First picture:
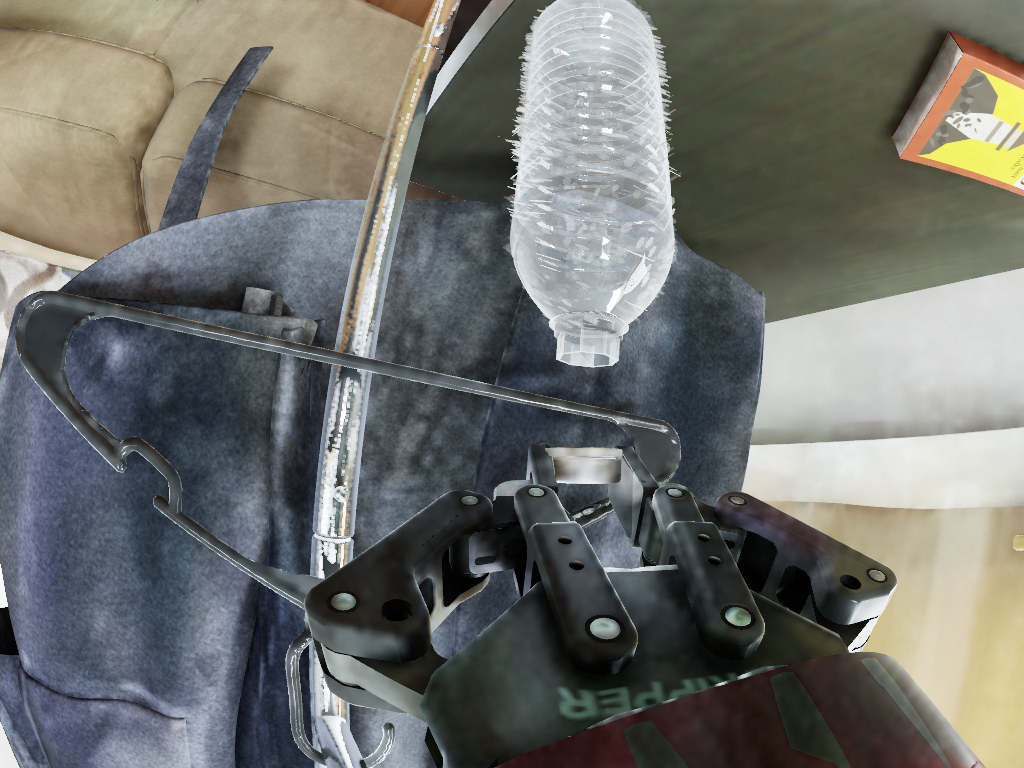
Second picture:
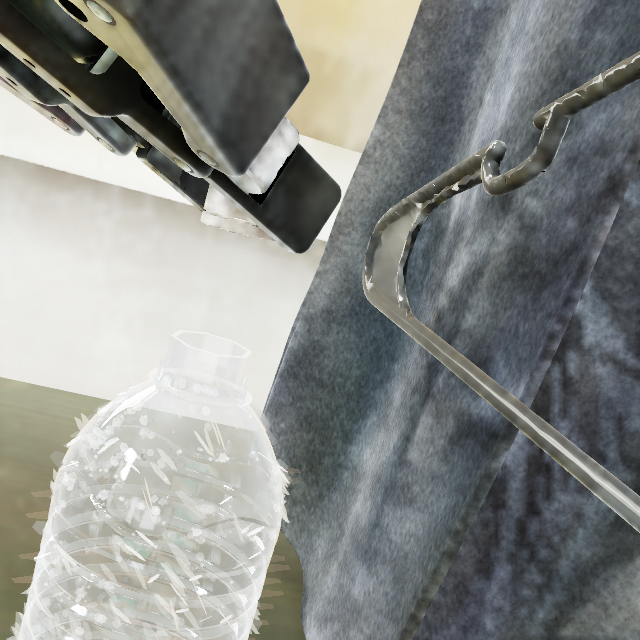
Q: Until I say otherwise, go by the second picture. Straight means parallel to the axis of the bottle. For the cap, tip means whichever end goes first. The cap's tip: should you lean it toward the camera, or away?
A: away
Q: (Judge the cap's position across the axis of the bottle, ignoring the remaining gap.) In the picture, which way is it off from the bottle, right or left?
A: right
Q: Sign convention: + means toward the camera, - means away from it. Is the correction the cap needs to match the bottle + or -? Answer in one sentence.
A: The correction is +.
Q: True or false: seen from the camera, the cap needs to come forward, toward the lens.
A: True
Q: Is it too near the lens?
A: No
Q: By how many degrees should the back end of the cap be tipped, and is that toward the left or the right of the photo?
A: 2°, toward the right.
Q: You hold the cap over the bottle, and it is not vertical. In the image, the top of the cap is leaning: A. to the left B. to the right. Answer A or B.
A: A
